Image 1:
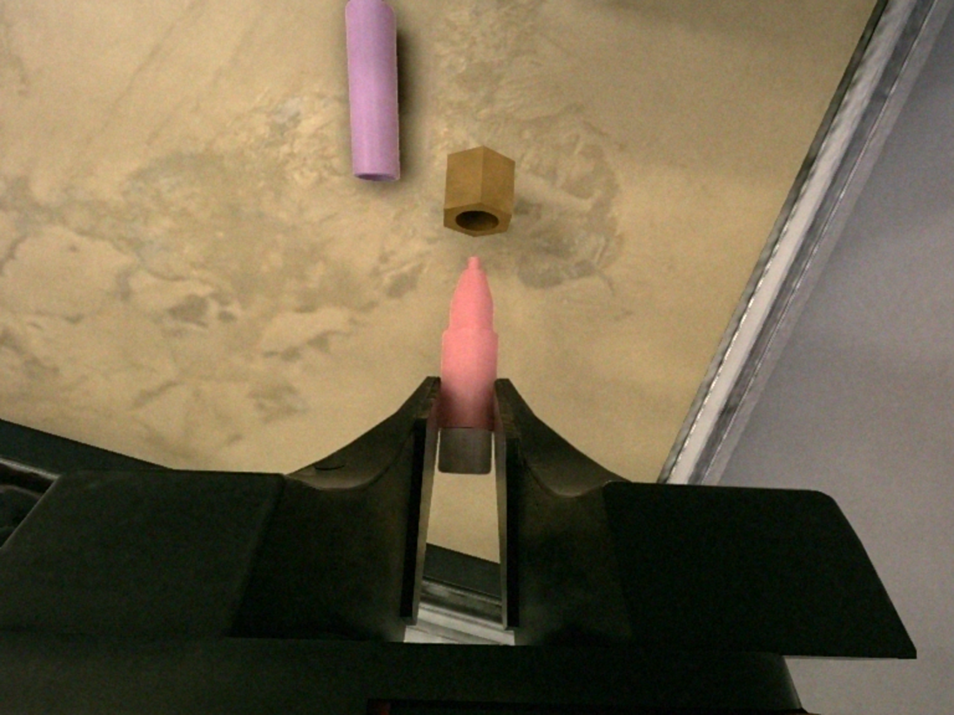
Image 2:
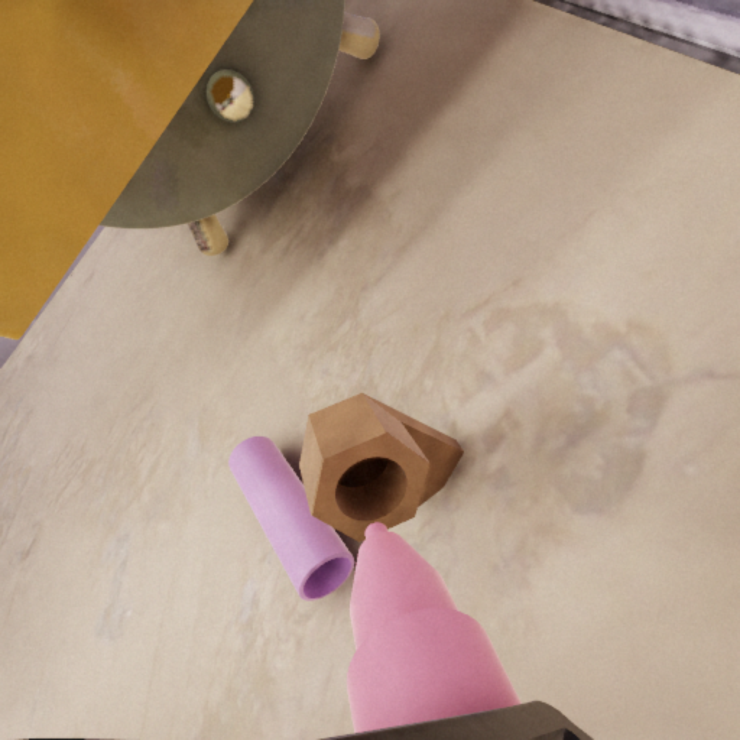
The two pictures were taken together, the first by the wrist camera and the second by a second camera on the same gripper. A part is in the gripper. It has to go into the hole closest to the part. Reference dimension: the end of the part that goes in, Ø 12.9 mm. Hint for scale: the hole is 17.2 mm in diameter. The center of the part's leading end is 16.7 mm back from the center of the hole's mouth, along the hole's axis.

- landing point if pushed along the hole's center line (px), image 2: [355, 481]
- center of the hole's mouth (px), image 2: [371, 489]

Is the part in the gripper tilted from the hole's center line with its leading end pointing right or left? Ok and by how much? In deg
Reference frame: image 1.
0°

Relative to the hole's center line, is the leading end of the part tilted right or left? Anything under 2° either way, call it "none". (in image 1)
none

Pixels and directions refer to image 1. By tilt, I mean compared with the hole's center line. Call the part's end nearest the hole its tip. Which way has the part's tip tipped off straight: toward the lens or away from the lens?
Away from the lens, by 5°.
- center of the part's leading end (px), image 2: [375, 529]
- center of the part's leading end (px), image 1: [474, 256]
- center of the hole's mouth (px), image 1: [477, 221]
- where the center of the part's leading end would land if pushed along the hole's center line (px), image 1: [477, 215]
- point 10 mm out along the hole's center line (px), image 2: [384, 517]
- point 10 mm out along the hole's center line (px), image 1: [475, 245]

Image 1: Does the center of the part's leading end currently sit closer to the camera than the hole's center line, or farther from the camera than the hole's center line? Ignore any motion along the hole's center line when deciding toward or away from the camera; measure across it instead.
closer

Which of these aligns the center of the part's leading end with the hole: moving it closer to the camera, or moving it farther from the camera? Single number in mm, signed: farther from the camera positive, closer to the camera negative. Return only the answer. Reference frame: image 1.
5
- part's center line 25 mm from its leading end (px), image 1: [471, 320]
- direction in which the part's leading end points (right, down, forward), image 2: [-0.19, -0.29, 0.94]
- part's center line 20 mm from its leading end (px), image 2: [400, 607]

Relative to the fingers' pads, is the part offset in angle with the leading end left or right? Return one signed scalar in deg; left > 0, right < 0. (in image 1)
-1

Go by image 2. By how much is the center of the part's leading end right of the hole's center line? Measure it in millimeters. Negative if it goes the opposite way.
-3

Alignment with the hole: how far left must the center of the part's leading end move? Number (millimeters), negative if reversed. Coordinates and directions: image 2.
-3
